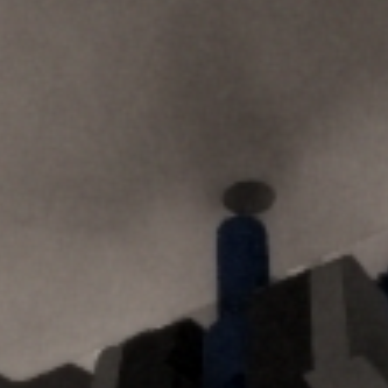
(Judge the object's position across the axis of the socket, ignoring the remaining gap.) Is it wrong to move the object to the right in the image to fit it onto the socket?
No
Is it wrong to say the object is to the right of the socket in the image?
Yes
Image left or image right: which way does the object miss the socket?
Image left
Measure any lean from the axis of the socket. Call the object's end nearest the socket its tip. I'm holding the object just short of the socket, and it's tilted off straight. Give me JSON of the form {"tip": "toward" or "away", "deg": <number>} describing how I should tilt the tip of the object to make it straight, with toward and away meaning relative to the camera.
{"tip": "toward", "deg": 4.4}
